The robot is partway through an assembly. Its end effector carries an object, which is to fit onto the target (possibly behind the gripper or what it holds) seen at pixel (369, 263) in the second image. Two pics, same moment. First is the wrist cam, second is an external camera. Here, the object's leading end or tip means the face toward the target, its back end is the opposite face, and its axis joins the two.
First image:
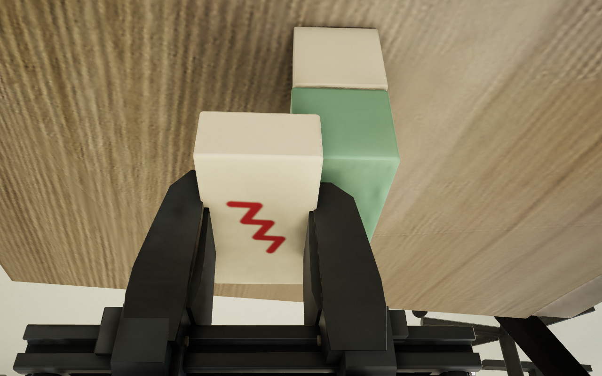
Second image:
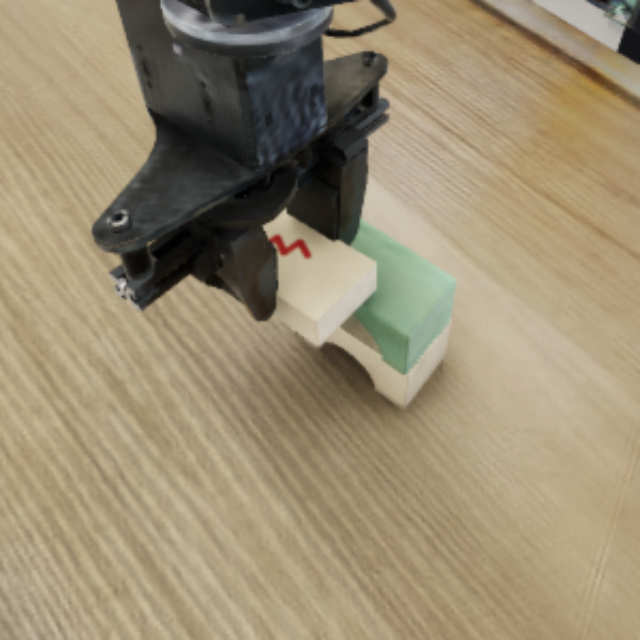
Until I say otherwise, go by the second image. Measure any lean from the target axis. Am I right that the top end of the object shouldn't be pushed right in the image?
No
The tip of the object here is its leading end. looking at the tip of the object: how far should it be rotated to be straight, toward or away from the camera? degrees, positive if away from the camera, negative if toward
+3°
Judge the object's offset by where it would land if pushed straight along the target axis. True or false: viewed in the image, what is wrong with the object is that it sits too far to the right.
False
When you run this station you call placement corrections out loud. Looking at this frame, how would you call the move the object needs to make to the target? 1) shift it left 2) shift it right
2
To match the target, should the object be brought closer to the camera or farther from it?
Farther
